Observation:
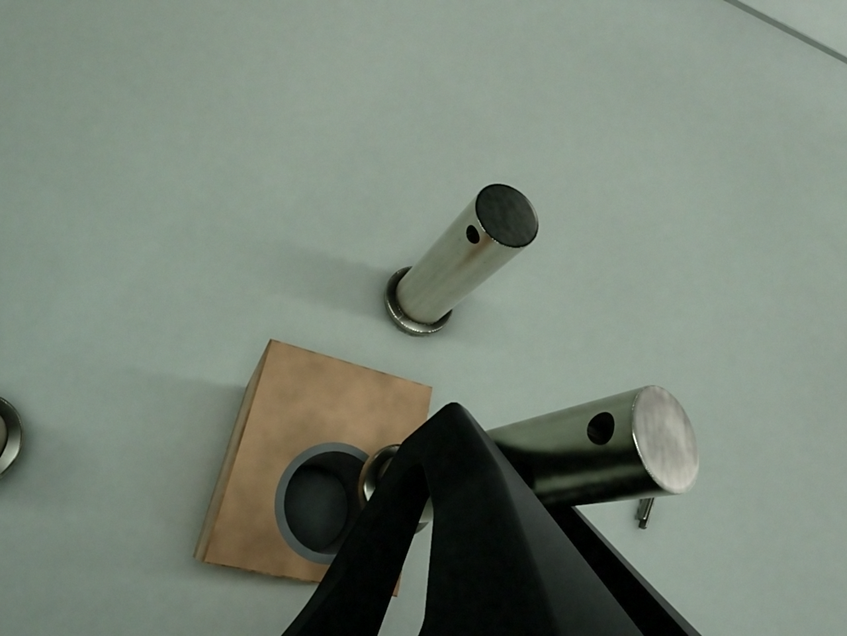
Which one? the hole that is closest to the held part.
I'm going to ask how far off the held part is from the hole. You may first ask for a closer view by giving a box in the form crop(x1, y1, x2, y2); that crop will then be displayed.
crop(170, 136, 670, 636)
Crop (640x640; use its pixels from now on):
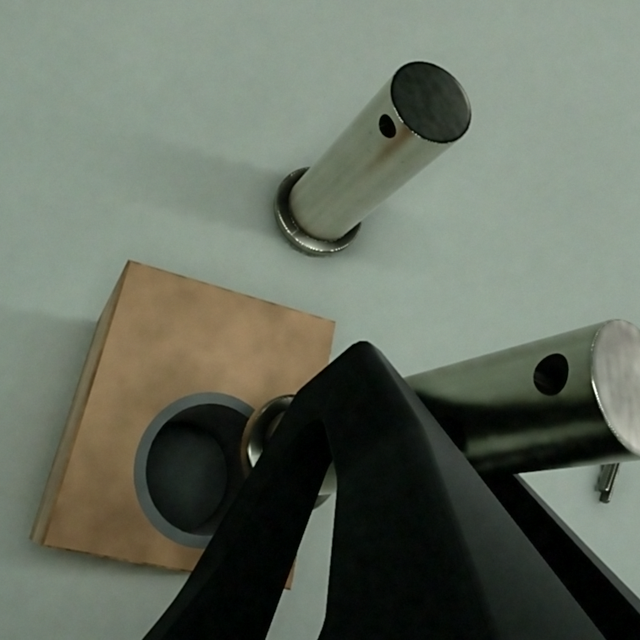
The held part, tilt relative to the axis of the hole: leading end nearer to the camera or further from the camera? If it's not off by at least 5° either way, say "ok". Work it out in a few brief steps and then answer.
If it were straight, the held part would be seen about 21° from end-on
It's seen about 33° from end-on
Its tail end leans 33 - 21 = 12° further from the camera, so its leading end points nearer to the camera
Answer: Nearer
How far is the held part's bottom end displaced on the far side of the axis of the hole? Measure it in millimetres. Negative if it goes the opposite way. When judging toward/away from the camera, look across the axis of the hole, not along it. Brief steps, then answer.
Leading end at [289, 453], hole at [209, 467]
Gap along the axis ≈ 12.6 mm
Pushed straight in, it lands at [264, 459]
Its miss has a component of 55.5 px further from the camera
Scale that way ≈ 5.6 px/mm
Offset = 55.5 / 5.6 = 9.9 mm
Answer: 9.9
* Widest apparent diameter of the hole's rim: 133 px
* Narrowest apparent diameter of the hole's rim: 123 px
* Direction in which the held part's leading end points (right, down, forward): [-0.57, 0.33, 0.75]
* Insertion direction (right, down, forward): [-0.39, 0.34, 0.86]
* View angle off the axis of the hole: 15°
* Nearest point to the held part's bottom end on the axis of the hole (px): [229, 462]
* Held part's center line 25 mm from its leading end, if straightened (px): [354, 439]
